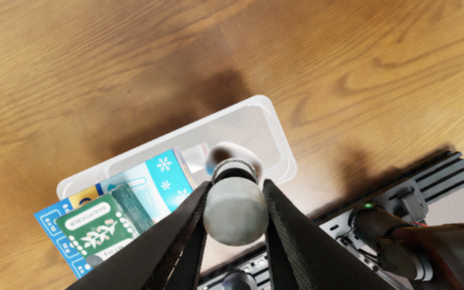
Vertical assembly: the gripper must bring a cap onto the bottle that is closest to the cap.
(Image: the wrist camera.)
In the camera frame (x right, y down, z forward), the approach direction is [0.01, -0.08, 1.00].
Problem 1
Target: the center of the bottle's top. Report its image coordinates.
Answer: (235, 189)

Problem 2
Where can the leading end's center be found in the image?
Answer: (235, 202)

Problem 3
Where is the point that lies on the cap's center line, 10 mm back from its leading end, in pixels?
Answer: (235, 216)

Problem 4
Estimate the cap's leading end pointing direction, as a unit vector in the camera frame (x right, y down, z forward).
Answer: [0.02, -0.31, 0.95]

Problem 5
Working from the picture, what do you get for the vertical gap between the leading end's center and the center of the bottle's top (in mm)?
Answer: 4.1

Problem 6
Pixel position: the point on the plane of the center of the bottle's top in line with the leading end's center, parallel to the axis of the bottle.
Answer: (235, 199)

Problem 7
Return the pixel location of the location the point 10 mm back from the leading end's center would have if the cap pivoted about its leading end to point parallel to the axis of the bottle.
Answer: (236, 211)

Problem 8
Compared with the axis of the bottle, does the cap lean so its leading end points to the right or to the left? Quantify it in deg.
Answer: 1° right

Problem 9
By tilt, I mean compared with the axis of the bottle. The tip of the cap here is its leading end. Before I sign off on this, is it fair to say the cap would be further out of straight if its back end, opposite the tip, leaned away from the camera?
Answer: Yes

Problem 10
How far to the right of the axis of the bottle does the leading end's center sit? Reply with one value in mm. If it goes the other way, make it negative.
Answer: 0.1

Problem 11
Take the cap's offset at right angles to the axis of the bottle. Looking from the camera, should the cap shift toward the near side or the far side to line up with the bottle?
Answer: Near side

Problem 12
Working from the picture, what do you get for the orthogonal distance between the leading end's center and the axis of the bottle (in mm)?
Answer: 5.5
